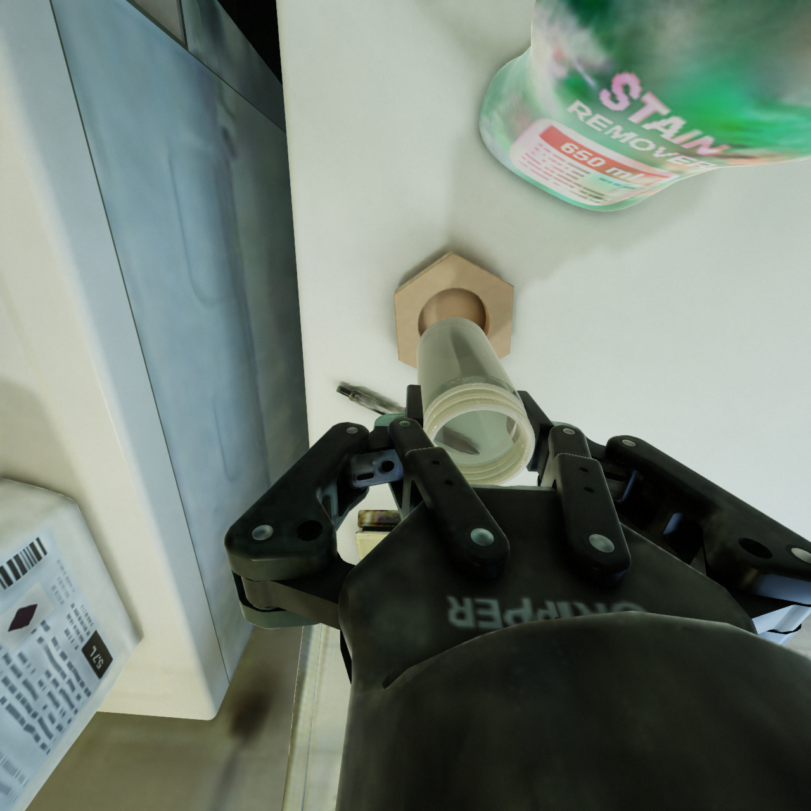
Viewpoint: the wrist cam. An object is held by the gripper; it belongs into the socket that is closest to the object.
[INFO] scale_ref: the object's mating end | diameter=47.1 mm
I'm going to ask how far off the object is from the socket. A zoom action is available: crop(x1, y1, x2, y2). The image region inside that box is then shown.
crop(330, 220, 570, 460)
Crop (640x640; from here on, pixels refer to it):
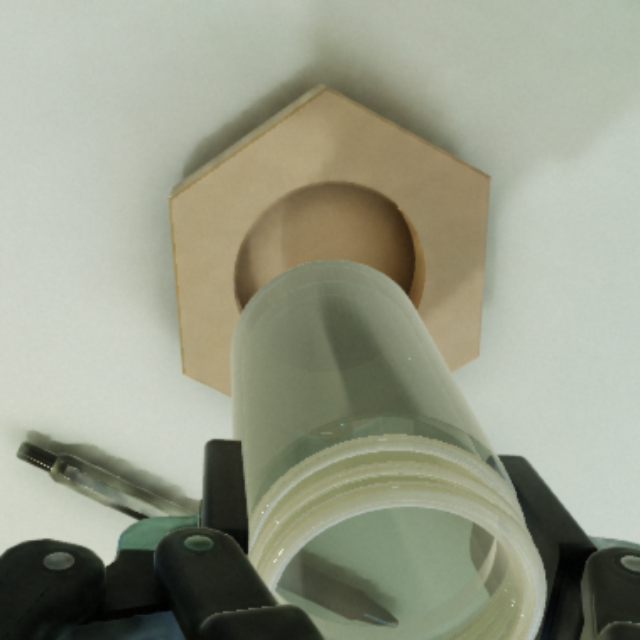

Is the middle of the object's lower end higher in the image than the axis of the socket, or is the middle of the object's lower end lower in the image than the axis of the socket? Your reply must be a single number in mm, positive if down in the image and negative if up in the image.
10.8

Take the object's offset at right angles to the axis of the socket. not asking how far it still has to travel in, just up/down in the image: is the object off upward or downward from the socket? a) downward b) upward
a

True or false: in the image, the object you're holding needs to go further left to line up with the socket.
False

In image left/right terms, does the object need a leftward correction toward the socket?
No

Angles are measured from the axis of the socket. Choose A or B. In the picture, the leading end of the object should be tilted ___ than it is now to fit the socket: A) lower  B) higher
A

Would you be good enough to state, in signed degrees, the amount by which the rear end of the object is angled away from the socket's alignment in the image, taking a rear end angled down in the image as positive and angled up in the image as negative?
+5°
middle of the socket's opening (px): [328, 280]
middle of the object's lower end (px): [325, 349]
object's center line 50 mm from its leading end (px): [349, 440]
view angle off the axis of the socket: 14°
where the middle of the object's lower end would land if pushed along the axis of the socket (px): [315, 319]
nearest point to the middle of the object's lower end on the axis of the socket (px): [340, 306]
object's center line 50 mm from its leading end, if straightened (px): [347, 421]
